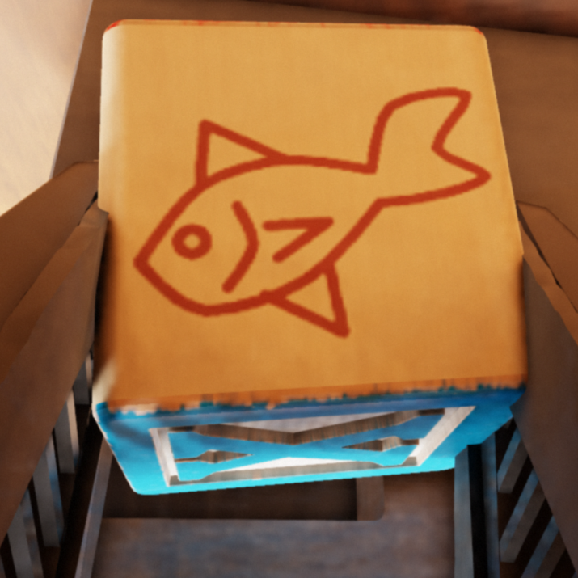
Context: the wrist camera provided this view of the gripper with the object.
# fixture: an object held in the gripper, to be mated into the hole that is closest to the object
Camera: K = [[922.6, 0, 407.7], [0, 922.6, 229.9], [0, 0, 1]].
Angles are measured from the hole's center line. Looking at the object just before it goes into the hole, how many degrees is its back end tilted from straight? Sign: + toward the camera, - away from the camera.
+12°

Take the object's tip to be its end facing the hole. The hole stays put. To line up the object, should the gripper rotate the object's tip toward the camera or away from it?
Rotate the tip 12° toward the camera.

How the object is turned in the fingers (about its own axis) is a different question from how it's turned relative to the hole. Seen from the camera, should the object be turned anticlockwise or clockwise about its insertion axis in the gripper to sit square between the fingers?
Clockwise

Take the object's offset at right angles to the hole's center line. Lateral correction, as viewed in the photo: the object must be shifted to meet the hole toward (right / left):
Left

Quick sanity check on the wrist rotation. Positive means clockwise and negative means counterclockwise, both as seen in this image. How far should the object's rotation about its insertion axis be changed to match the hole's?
5°

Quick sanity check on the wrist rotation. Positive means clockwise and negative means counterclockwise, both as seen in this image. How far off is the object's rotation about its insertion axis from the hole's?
-5°
